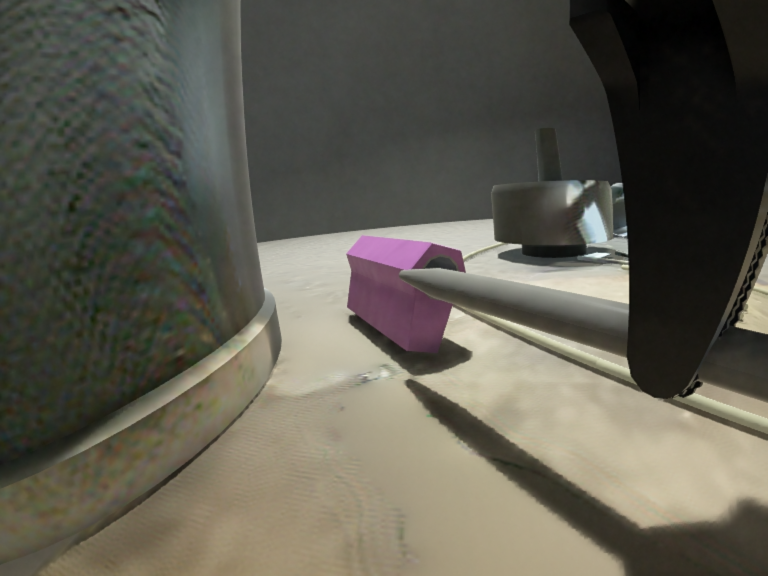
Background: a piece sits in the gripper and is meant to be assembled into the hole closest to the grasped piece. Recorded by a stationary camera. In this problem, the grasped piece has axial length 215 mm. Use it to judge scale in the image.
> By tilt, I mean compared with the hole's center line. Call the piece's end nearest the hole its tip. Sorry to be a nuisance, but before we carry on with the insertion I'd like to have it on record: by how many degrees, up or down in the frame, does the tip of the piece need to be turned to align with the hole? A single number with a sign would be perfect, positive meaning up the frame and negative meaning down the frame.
+2°

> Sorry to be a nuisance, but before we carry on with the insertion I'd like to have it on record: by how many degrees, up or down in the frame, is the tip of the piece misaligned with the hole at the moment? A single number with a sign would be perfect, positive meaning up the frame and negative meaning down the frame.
-2°

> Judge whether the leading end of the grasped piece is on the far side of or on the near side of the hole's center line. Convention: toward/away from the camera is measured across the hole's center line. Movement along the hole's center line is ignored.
Near side

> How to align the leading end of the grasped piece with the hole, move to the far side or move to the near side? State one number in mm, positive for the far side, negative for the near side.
10

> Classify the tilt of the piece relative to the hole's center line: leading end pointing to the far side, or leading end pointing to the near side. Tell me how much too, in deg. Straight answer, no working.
Near side, 1°
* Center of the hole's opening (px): (440, 277)
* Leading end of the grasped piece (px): (403, 275)
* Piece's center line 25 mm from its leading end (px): (471, 291)
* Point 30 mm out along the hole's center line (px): (527, 301)
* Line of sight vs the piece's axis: 28°
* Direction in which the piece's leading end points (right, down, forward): [-0.42, -0.14, 0.90]
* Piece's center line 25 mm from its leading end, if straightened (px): (467, 295)
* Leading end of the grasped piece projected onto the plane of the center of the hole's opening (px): (401, 274)
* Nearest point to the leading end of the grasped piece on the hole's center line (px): (442, 278)
